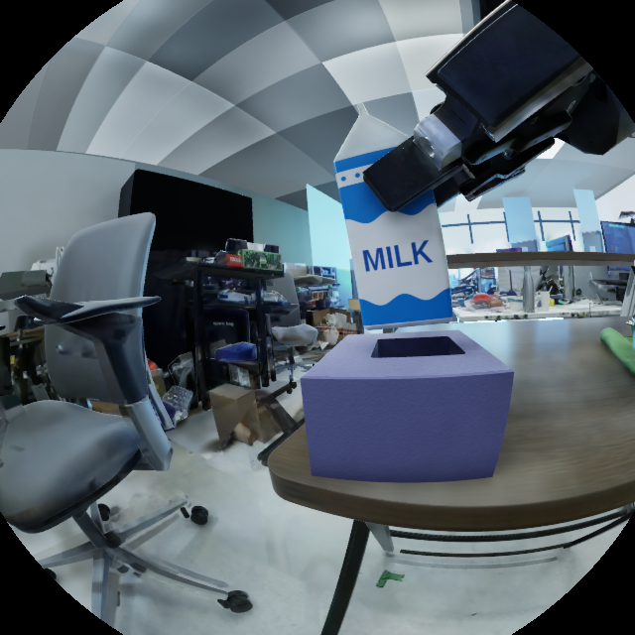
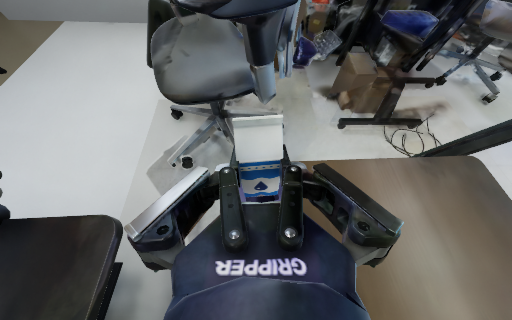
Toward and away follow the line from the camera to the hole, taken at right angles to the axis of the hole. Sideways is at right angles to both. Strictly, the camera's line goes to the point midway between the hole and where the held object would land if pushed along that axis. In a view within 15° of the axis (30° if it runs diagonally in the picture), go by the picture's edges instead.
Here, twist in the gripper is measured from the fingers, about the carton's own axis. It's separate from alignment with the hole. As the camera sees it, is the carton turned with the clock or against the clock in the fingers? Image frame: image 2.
against
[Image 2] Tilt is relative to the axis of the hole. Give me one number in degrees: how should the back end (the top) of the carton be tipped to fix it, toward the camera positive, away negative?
+3°
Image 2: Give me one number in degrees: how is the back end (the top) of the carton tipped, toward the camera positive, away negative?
-3°
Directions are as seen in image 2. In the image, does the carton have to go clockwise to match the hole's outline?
No.
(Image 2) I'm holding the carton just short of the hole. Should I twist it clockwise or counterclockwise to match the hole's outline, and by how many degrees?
Counterclockwise, 8 degrees.
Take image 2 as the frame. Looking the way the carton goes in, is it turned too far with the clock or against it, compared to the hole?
With it
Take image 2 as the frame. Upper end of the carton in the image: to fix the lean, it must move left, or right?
right
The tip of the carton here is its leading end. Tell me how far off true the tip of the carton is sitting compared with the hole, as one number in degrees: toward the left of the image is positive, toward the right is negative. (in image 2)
-4°
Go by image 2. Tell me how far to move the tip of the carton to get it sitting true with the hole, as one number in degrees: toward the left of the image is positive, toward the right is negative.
4°
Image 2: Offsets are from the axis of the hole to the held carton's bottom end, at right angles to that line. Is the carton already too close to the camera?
No
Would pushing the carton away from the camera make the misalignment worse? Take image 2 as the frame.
Yes
